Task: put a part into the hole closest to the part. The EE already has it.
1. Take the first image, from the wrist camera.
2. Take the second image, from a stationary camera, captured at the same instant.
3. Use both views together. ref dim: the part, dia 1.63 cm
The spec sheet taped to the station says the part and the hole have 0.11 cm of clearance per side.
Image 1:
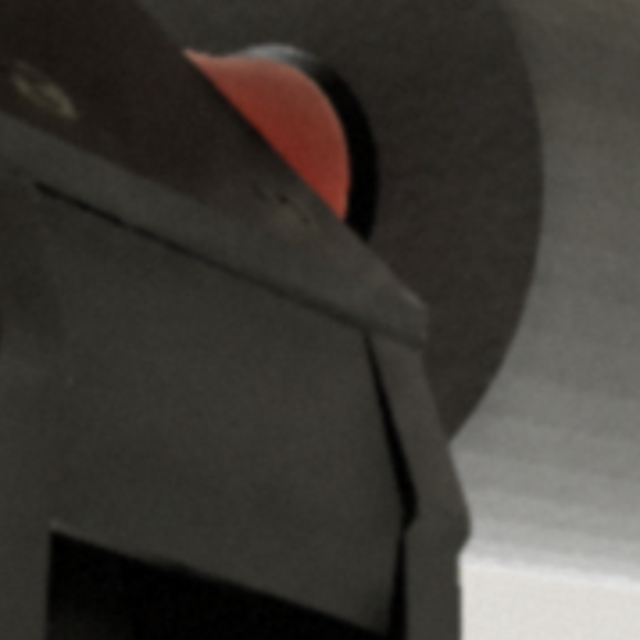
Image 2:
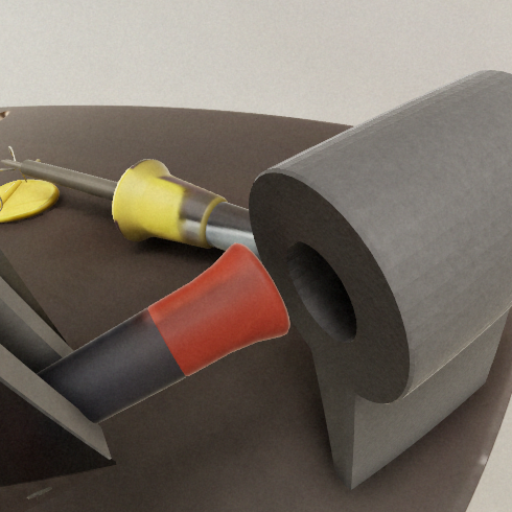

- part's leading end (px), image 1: (244, 191)
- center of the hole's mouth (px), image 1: (259, 187)
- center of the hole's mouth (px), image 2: (320, 293)
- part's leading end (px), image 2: (264, 286)
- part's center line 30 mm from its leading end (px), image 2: (97, 381)
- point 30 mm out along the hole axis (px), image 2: (158, 389)
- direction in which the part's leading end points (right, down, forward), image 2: [0.87, -0.49, -0.04]
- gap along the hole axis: 7.8 mm
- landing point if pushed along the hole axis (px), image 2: (303, 263)
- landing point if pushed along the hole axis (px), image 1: (325, 212)

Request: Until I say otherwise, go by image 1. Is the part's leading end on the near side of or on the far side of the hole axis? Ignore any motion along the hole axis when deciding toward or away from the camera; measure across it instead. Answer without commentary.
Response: near side

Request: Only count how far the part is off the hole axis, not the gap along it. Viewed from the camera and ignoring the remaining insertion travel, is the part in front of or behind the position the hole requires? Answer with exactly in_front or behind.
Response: in_front

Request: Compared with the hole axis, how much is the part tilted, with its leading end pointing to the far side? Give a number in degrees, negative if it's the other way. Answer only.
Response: 0

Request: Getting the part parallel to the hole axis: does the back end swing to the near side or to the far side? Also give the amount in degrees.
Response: 0 deg

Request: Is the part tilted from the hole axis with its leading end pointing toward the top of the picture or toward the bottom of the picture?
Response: down

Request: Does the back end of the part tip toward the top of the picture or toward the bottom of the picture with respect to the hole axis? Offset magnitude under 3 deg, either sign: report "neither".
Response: up

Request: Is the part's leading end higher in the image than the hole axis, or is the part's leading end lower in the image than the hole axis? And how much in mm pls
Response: lower, 0.5 mm
